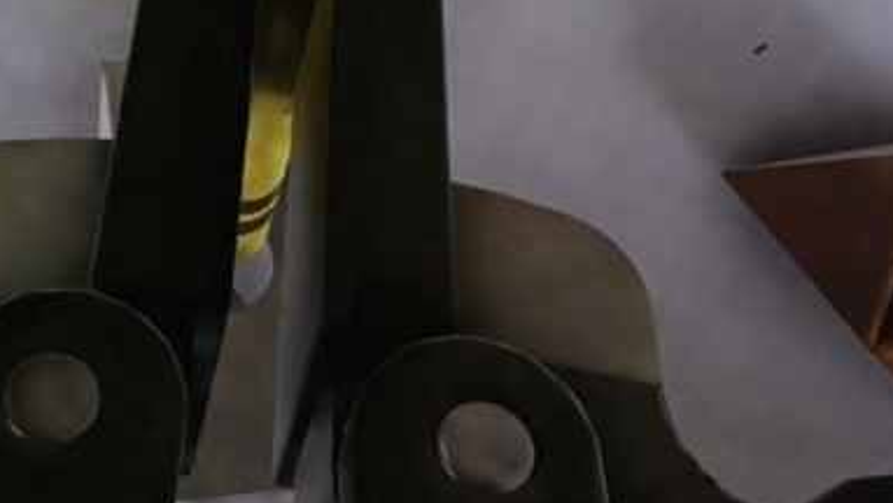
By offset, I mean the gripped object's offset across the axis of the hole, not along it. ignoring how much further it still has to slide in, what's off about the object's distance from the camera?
it's too far
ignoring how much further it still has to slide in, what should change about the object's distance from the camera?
make it closer
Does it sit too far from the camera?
Yes.
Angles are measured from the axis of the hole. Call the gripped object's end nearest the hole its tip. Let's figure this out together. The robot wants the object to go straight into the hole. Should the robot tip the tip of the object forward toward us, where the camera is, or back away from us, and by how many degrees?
Back away from us, 4 degrees.
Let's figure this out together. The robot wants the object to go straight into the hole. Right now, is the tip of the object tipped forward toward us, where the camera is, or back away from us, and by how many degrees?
Forward toward us, 4 degrees.
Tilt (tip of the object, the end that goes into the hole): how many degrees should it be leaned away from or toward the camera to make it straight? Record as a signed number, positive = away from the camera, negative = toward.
4°
